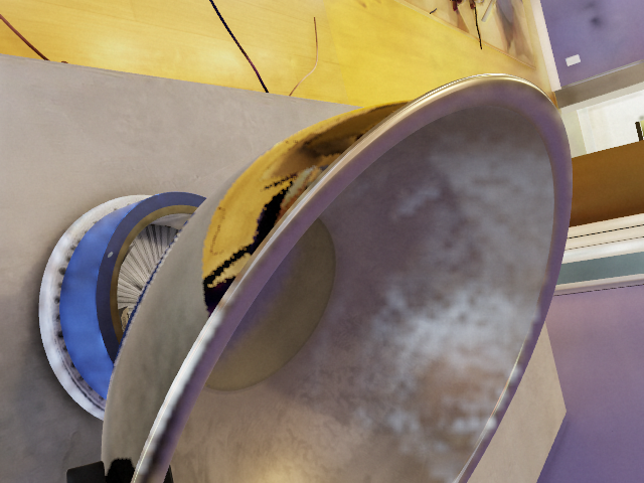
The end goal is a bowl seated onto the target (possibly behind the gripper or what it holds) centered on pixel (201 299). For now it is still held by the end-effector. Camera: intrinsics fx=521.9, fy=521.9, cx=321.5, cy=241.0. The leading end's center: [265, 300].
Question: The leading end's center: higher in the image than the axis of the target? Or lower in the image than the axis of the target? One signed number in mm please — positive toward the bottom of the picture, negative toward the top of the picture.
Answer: 5.3
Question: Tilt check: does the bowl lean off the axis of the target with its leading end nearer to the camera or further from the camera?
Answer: further
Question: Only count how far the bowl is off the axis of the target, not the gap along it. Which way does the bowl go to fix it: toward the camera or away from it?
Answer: Toward the camera, 6.8 mm.
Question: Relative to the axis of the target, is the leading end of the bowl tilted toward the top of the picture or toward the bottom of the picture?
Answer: up
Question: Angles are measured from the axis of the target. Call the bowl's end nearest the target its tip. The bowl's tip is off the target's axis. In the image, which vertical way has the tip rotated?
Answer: Up
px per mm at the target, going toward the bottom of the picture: 2.4
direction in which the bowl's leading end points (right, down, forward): [-0.71, -0.35, 0.61]
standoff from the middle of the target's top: 29.8 mm
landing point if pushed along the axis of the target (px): [215, 309]
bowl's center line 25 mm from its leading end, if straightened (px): [315, 292]
